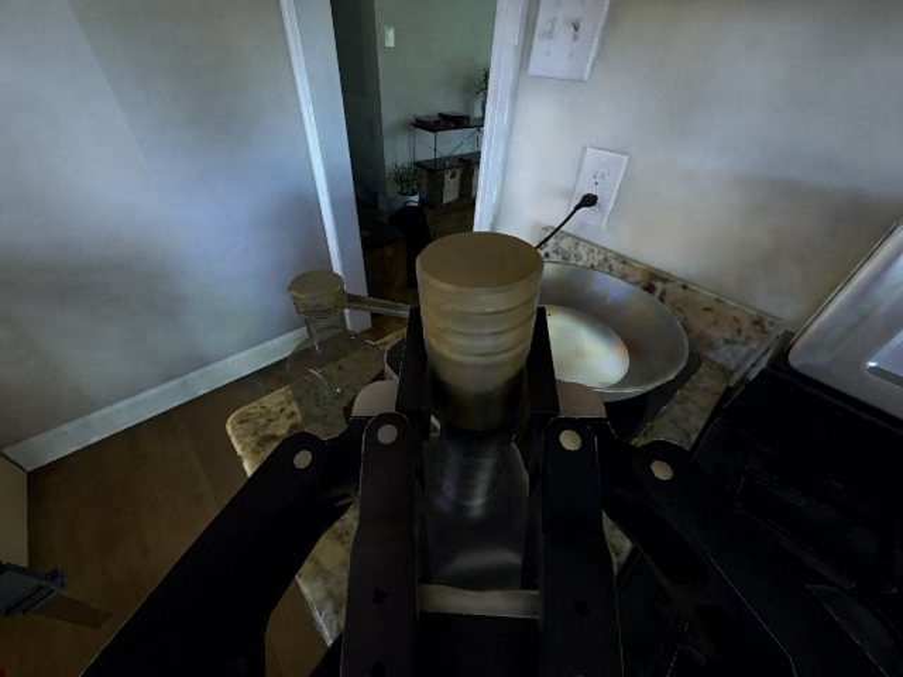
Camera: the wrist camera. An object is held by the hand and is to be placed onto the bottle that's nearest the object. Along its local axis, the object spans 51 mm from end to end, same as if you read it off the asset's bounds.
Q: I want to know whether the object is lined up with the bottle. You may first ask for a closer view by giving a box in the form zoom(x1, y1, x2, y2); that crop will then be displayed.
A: zoom(330, 210, 620, 500)
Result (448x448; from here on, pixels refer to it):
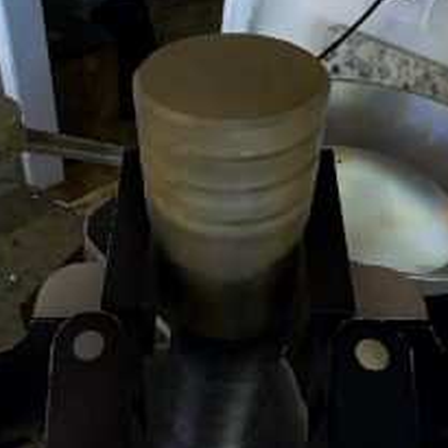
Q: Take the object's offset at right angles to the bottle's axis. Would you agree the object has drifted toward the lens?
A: Yes
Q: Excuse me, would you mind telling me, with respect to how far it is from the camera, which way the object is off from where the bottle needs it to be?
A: Too near the camera
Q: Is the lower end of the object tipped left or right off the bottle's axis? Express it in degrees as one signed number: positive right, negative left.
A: 5
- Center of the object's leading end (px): x=225, y=282
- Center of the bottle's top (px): x=234, y=295
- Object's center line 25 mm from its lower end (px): x=227, y=196
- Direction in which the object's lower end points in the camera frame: [0.03, 0.76, 0.65]
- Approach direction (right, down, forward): [-0.06, 0.75, 0.66]
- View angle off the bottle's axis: 39°
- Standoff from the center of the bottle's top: 8 mm
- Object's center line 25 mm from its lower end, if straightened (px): x=239, y=197
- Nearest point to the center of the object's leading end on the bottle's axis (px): x=238, y=274
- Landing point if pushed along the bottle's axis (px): x=222, y=302
